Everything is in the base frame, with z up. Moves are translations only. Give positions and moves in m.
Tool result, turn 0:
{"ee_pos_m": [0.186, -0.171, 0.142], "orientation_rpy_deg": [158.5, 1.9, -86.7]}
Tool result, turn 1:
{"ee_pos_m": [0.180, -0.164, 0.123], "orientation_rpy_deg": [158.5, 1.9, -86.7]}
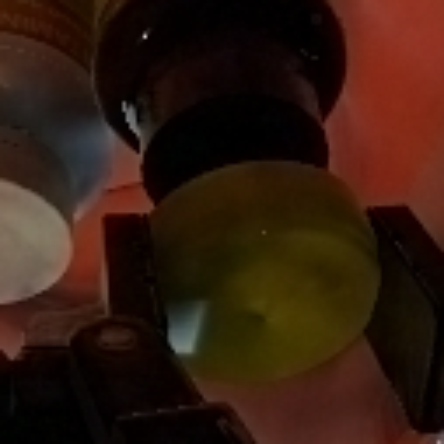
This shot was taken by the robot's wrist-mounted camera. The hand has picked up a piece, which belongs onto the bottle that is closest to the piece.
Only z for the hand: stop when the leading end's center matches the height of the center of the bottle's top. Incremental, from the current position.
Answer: [0.000, 0.000, -0.013]

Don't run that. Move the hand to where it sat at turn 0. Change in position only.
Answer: [0.006, -0.007, 0.019]
